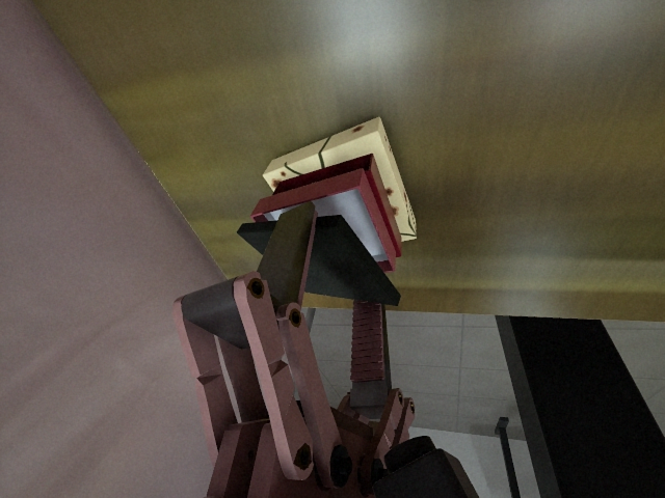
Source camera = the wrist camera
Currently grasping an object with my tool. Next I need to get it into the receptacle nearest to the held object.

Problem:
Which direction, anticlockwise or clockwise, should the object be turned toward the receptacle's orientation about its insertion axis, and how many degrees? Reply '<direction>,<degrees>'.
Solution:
clockwise,5
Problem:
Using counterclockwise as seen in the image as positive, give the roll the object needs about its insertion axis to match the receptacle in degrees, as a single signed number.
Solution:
-5
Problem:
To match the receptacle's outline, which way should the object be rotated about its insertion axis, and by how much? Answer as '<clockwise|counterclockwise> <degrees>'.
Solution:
clockwise 5
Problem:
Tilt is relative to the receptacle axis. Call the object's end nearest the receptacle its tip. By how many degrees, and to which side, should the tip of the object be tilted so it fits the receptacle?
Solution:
10° to the left
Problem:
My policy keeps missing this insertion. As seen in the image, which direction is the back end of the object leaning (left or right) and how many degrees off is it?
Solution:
Left, 10 degrees
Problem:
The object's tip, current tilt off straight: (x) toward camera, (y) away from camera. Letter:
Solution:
x
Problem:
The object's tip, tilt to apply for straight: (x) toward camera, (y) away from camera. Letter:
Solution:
y
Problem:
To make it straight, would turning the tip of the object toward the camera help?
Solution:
No
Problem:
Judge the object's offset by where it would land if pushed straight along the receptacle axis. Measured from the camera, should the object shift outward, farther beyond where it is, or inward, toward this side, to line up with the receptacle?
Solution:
Outward
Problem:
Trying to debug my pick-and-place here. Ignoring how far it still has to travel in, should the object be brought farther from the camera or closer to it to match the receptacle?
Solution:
Farther
